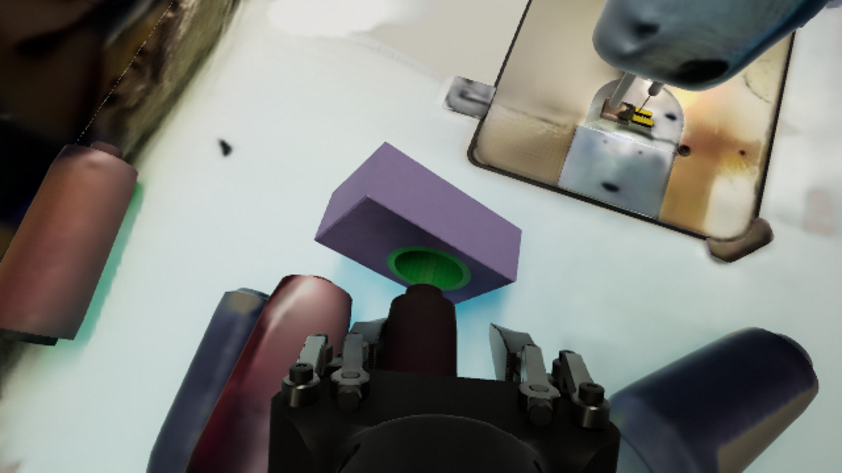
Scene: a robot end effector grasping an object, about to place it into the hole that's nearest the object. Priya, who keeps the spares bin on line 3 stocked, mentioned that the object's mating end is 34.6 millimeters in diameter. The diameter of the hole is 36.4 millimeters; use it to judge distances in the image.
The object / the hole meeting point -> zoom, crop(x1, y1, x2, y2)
crop(300, 200, 520, 420)
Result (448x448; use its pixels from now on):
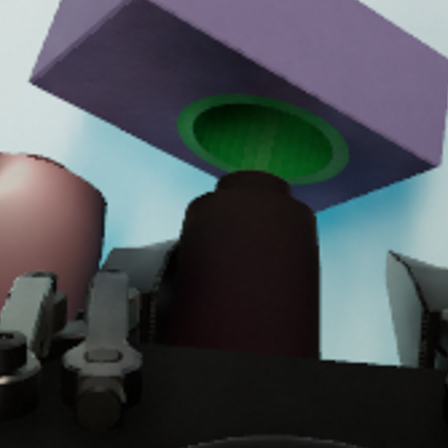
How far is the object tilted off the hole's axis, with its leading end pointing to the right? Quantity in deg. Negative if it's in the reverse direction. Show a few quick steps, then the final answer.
Leading end at (253, 185)
30 mm back along its center line: (245, 300)
If it were straight, that would be at (227, 298)
The difference has a component of 17.8 px to the right
At about 4.33 px/mm, that's 17.8 / 4.33 = 4.1 mm
Its rear end leans asin(4.1 / 30) = 8° that way, so its leading end points to the left
=> -8
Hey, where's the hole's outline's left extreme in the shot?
(192, 126)
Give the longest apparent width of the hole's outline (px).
143 px
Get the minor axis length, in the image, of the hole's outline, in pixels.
68 px
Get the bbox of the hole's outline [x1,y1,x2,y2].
[192, 103, 333, 177]
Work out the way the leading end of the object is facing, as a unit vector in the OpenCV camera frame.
[0.07, -0.83, 0.55]
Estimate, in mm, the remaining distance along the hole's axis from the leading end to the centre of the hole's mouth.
12.2 mm
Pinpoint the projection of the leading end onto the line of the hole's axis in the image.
(252, 184)
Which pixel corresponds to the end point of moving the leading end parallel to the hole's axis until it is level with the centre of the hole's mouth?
(263, 143)
